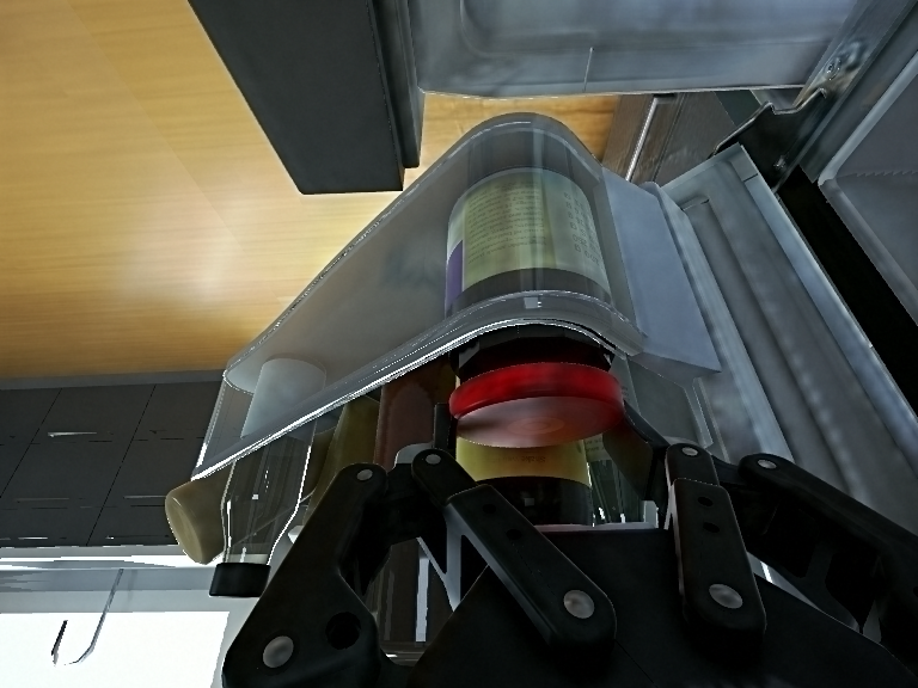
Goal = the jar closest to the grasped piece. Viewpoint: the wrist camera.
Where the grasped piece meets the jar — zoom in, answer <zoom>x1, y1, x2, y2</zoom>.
<zoom>400, 230, 650, 480</zoom>
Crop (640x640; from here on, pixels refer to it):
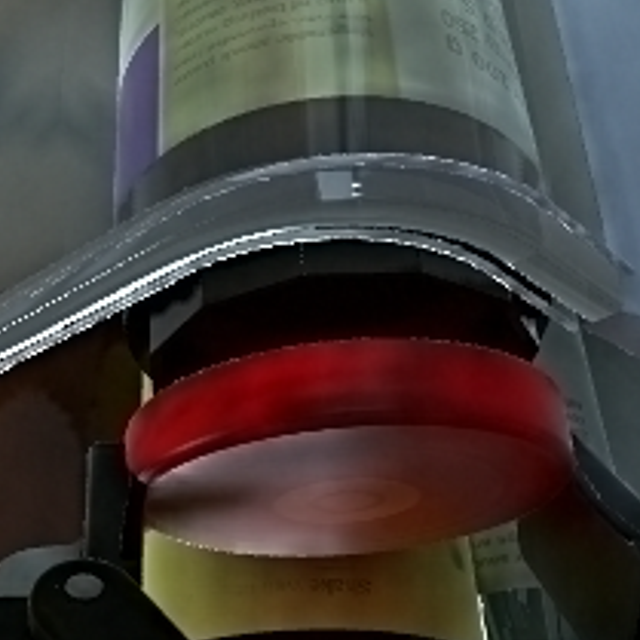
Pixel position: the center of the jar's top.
(337, 377)
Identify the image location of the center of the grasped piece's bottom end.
(338, 430)
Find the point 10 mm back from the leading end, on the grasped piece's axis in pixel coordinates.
(345, 495)
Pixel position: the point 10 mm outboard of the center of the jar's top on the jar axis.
(344, 439)
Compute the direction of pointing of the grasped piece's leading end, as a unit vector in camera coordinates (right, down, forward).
[-0.02, -0.88, 0.48]
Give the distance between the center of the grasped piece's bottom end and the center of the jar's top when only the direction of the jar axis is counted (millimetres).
6 mm
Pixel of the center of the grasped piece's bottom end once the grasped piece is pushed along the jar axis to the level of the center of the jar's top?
(334, 391)
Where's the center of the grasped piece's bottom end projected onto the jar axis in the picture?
(342, 417)
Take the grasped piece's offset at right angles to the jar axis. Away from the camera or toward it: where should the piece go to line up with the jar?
Toward it
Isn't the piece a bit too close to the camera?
No
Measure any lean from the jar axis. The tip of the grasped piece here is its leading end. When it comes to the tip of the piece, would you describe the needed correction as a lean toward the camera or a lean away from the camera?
Away
